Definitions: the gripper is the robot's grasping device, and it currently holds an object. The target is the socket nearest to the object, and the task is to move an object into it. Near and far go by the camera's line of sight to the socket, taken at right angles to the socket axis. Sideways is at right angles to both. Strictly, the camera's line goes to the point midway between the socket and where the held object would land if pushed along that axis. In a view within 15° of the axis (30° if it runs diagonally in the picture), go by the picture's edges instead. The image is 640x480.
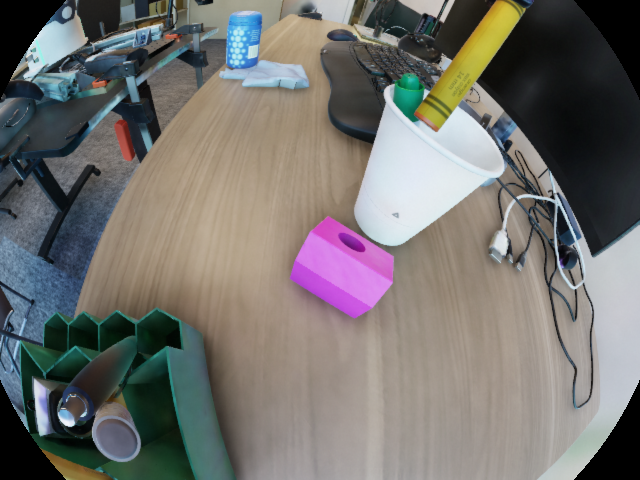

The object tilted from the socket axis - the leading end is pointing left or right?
Left

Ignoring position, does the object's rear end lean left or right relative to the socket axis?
Right

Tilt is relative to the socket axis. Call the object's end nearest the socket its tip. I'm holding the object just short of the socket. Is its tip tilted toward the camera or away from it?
Away from the camera.

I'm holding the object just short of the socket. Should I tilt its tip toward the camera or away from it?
Toward the camera.

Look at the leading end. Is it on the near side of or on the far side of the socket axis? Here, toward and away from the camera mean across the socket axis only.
Near side
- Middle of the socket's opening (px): (352, 242)
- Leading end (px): (425, 123)
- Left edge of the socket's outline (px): (338, 233)

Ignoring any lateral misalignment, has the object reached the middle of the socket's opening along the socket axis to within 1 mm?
No
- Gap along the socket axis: 80.5 mm
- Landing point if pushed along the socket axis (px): (352, 244)
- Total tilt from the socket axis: 11°
